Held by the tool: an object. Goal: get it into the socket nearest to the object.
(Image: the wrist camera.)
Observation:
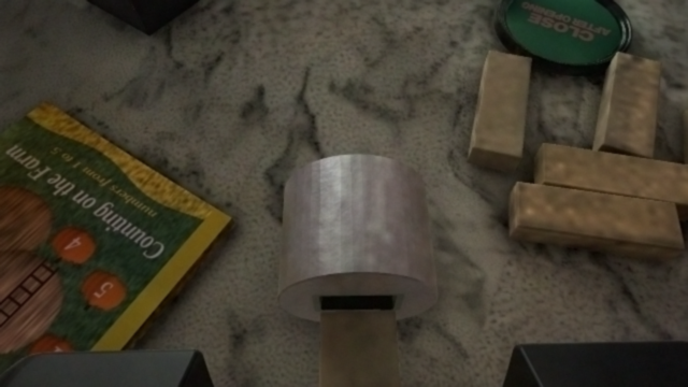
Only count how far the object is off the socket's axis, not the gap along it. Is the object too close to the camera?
Yes.

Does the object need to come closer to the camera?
No.
